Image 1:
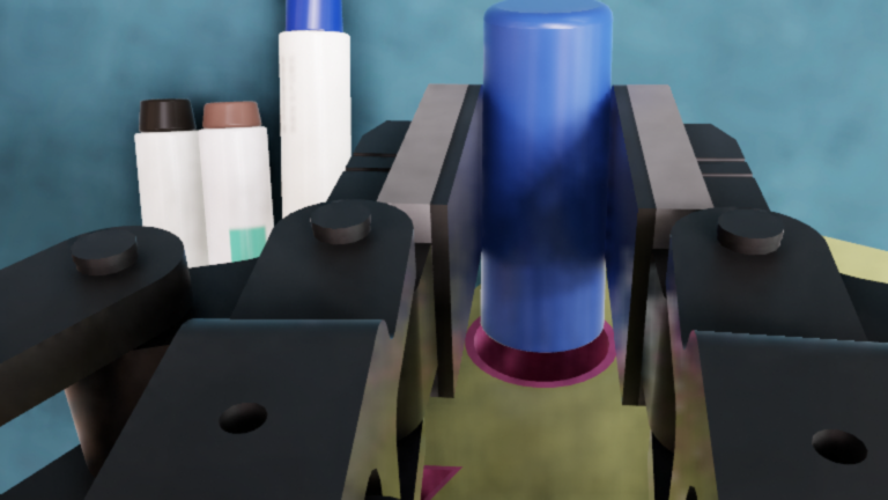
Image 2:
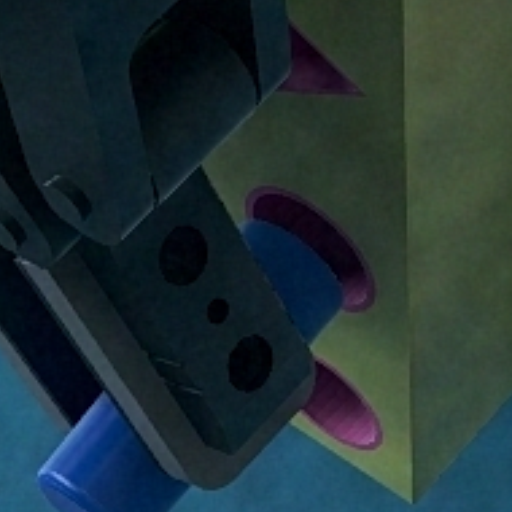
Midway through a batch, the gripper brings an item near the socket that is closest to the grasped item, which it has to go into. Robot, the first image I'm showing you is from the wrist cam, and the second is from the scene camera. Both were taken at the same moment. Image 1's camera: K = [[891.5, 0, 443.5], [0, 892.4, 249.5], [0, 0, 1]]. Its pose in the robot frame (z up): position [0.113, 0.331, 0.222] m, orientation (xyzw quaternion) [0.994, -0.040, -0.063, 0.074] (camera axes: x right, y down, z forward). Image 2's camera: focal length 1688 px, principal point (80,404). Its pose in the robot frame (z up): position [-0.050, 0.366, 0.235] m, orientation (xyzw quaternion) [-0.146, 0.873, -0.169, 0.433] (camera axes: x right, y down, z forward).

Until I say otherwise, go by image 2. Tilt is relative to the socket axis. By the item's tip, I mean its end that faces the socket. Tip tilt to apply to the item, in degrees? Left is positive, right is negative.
-4°
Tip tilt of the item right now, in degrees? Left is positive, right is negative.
+4°
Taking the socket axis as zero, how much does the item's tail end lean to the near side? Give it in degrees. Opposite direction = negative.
-3
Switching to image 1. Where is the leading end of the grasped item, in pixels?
(541,322)
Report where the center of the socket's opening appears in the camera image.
(541,340)
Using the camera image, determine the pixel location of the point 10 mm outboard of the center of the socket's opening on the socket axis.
(542,279)
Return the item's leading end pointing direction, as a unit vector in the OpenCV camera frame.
[0.03, 0.91, 0.41]
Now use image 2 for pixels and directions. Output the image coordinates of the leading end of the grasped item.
(291,265)
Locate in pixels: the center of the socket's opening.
(309,250)
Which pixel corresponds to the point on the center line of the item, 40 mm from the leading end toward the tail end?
(95,501)
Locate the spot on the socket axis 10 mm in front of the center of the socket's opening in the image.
(259,302)
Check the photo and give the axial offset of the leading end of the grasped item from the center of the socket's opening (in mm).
3.3 mm
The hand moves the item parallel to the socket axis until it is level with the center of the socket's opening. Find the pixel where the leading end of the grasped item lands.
(307,247)
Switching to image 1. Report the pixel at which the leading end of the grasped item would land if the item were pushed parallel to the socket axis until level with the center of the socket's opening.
(541,342)
